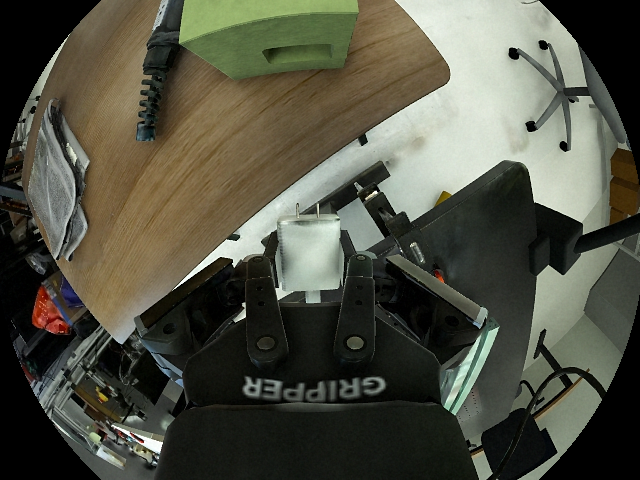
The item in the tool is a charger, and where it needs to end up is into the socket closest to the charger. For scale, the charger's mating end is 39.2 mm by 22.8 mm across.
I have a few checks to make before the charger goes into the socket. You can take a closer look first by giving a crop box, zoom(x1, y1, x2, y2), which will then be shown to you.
zoom(120, 0, 470, 350)
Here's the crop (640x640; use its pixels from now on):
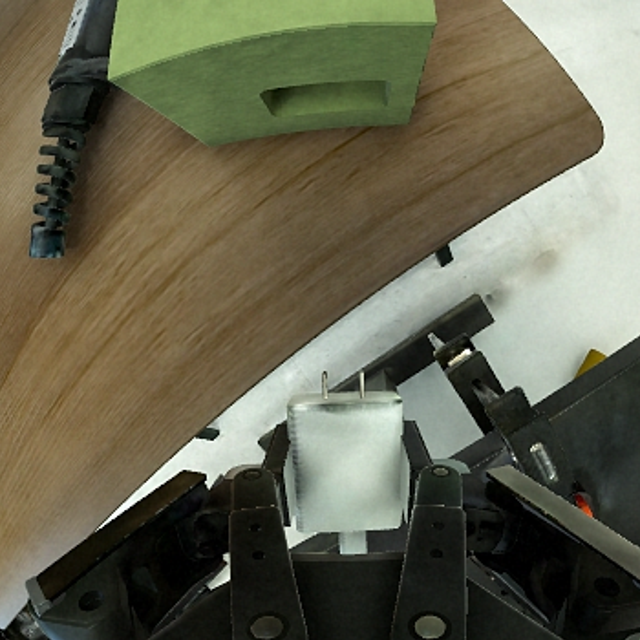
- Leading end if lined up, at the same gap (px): (343, 369)
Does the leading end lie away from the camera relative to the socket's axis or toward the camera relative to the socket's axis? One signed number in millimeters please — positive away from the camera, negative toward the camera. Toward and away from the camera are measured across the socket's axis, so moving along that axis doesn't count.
-3.4
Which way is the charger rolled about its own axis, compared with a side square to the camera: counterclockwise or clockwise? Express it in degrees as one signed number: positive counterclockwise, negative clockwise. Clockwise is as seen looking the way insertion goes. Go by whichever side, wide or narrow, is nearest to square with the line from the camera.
1
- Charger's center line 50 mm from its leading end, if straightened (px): (352, 497)
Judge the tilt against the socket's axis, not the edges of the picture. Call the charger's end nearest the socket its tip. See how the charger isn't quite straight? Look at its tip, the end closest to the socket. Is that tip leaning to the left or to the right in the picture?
Right
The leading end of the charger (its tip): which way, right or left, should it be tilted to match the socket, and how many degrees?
Left, 2°
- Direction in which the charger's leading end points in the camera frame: [-0.03, -0.96, -0.28]
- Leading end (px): (342, 371)
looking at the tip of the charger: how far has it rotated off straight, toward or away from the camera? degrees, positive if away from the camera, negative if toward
+6°
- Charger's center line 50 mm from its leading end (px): (348, 504)
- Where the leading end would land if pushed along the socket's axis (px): (326, 94)
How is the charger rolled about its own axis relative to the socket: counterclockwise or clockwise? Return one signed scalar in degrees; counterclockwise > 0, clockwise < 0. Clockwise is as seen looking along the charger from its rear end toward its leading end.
-4
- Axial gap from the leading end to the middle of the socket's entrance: 98.8 mm
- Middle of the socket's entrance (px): (327, 98)
